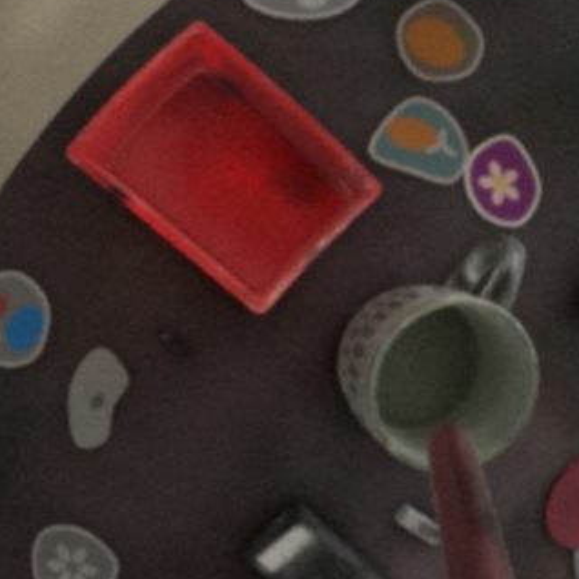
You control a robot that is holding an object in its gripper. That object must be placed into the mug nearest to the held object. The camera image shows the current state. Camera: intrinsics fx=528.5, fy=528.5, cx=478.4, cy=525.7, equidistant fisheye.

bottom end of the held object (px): [449, 443]
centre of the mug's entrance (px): [458, 388]
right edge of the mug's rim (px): [533, 380]
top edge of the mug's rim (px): [457, 304]
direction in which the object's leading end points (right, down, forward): [-0.16, -0.61, 0.77]
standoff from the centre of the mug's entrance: 65.3 mm
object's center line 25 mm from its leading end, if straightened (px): [474, 466]
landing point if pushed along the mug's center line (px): [403, 401]
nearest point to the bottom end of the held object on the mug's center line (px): [517, 426]
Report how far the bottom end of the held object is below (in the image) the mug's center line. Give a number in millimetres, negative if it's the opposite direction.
+2.9
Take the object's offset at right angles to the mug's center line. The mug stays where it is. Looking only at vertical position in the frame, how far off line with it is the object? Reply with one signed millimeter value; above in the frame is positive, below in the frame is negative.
-2.9 mm
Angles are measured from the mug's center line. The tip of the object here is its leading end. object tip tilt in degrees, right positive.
14.4
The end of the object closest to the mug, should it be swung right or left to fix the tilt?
It should be swung left.
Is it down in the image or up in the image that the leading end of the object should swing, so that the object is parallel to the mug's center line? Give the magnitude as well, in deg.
down, 8.4 degrees
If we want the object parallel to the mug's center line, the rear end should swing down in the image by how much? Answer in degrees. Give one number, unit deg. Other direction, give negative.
-8.4
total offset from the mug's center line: 29.9 mm
